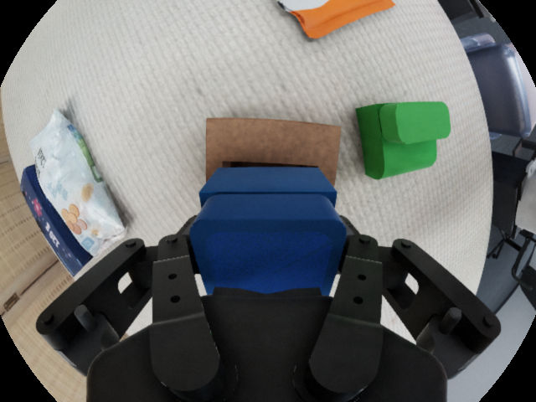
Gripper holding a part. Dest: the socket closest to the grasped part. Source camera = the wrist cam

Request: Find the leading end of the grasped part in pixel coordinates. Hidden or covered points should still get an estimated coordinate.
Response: (268, 212)
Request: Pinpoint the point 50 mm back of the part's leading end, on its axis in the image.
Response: (268, 265)
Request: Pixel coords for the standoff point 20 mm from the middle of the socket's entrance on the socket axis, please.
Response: (268, 220)
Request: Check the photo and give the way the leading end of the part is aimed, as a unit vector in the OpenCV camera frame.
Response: [0.00, -0.44, 0.90]
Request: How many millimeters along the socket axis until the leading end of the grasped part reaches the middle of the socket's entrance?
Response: 7.3 mm
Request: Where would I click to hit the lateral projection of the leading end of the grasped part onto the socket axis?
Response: (268, 212)
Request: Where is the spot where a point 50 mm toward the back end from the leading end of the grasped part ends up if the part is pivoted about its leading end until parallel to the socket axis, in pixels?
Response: (270, 254)
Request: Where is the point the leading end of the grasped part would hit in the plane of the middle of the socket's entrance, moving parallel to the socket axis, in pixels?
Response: (268, 208)
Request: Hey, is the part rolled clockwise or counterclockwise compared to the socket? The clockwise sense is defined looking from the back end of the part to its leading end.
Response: Counterclockwise
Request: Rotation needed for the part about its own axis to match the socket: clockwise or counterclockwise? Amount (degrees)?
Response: Clockwise, 3 degrees
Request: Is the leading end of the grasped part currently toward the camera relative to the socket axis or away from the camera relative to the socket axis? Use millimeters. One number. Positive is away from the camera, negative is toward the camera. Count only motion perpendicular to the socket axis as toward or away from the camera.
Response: -0.3
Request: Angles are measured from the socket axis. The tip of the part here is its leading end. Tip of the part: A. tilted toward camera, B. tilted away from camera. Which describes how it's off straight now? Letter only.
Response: A
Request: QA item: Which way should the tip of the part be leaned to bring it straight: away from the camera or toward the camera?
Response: The tip should be leaned 7° away from the camera.
